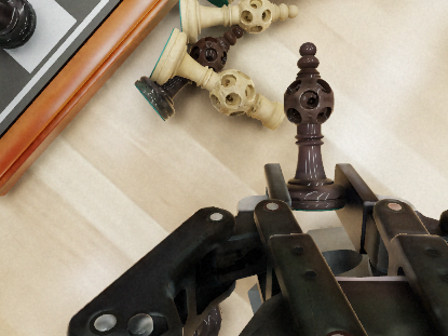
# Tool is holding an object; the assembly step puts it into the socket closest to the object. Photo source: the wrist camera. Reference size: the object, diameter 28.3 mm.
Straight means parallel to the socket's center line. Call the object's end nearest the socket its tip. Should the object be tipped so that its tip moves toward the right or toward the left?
Its tip should move toward the right.

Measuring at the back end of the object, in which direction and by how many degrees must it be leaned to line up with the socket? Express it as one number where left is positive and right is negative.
+14°

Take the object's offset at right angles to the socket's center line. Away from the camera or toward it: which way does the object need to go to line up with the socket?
away

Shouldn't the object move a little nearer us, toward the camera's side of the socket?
No
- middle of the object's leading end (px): [310, 205]
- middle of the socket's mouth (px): [327, 262]
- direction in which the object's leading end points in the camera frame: [0.02, 1.00, -0.04]
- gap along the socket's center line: 26.6 mm
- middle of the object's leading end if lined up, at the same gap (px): [309, 203]
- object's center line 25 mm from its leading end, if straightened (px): [294, 148]
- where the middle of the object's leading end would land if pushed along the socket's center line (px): [329, 267]
